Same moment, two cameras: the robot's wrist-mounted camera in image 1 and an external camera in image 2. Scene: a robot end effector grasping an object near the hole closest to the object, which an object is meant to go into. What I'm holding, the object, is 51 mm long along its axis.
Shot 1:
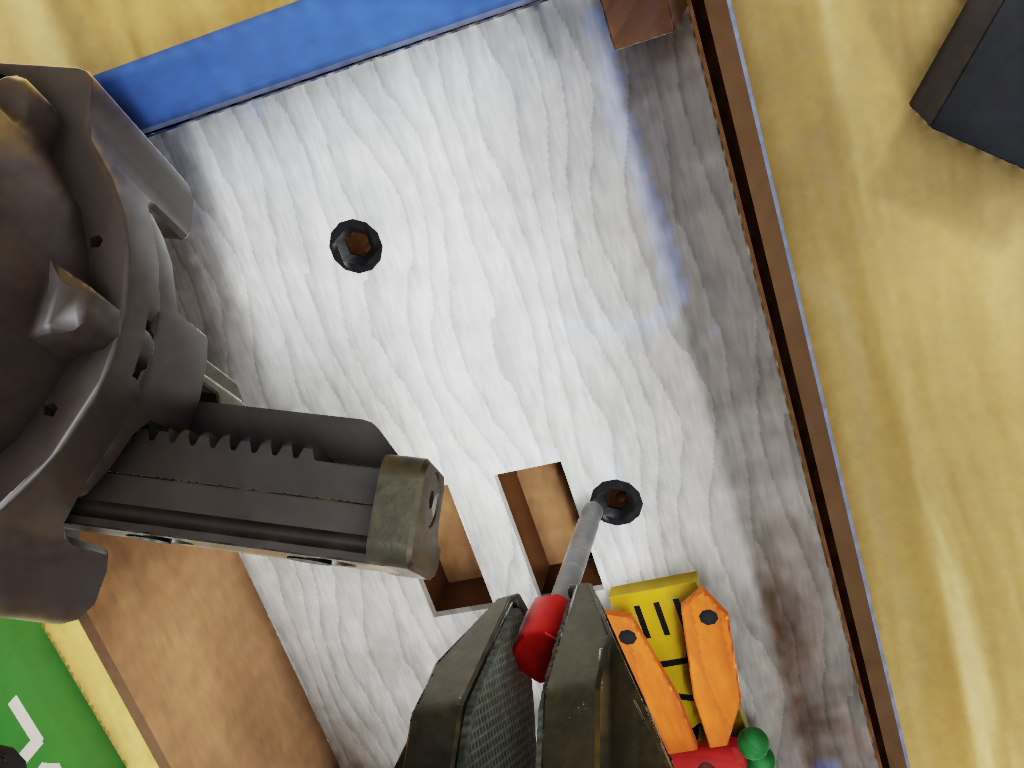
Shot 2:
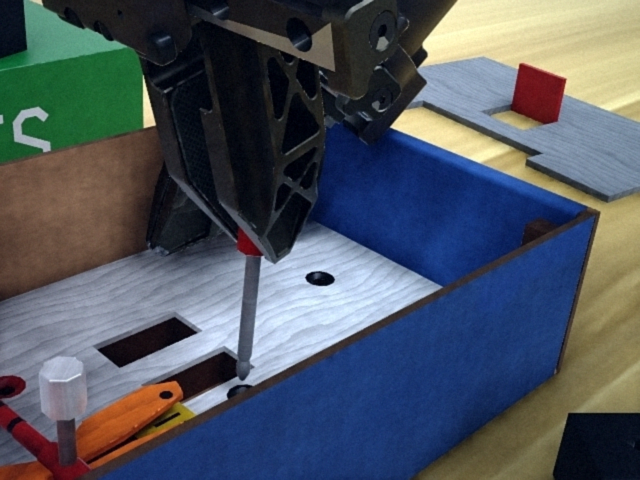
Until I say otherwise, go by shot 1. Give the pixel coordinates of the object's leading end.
(594, 504)
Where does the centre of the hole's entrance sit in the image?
(616, 502)
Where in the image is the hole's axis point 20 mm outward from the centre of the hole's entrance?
(604, 559)
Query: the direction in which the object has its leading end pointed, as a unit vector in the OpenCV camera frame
[0.23, -0.34, 0.91]
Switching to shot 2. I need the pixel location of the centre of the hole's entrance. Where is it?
(245, 395)
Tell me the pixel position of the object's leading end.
(242, 379)
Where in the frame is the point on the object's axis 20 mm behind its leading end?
(248, 316)
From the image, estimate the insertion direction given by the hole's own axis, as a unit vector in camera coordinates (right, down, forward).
[-0.08, 0.88, 0.46]
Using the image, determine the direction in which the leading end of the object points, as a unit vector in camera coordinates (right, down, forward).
[-0.12, 0.90, 0.41]
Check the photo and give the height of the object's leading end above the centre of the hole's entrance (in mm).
2.6
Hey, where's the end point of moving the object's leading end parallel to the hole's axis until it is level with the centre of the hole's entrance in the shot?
(241, 387)
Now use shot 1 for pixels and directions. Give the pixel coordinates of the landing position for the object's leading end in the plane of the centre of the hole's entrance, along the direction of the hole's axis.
(596, 497)
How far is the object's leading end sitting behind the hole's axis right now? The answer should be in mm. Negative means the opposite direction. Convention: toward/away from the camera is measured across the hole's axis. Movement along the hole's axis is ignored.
0.0
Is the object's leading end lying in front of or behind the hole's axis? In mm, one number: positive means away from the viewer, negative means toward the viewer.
0.0
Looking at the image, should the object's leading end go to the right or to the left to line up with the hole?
right
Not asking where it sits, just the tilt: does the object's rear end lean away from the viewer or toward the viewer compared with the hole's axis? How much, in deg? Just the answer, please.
3° toward
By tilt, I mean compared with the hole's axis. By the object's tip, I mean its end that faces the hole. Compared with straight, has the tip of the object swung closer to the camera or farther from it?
farther
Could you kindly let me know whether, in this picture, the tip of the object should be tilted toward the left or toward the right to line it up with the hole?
The tip should be tilted toward the left.
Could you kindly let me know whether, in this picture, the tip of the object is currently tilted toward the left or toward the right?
The tip is tilted toward the right.
